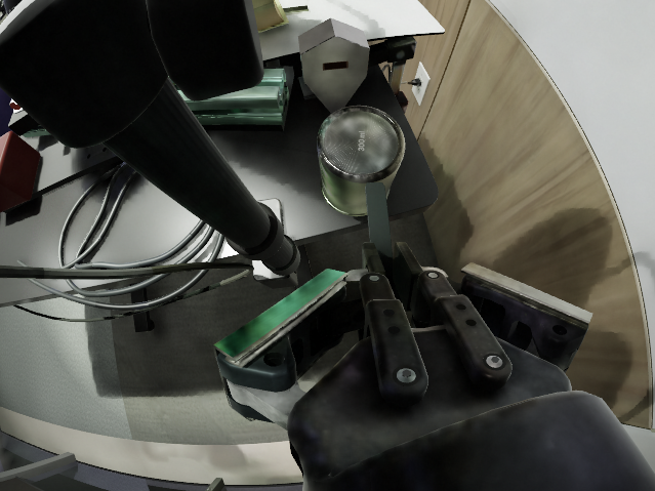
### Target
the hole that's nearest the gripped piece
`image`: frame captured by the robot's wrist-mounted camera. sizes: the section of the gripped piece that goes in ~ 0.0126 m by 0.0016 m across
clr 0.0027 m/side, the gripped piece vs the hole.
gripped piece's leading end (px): [374, 182]
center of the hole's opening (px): [335, 65]
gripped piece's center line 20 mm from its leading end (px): [377, 213]
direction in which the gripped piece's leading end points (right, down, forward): [-0.03, -0.95, 0.31]
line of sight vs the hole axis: 43°
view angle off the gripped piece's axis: 68°
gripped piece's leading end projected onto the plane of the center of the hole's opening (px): [347, 64]

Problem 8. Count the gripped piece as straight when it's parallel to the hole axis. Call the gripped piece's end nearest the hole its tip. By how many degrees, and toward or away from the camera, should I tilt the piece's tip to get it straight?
2 degrees, away from the camera.

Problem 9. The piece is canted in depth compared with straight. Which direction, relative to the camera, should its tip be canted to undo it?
Away from the camera

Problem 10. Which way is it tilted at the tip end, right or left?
right

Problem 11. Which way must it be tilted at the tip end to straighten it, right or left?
left

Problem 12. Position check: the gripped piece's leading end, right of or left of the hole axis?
right

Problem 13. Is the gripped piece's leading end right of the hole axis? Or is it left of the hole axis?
right

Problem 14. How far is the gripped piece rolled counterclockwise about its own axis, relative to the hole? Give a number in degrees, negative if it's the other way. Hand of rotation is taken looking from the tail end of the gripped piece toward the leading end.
-2
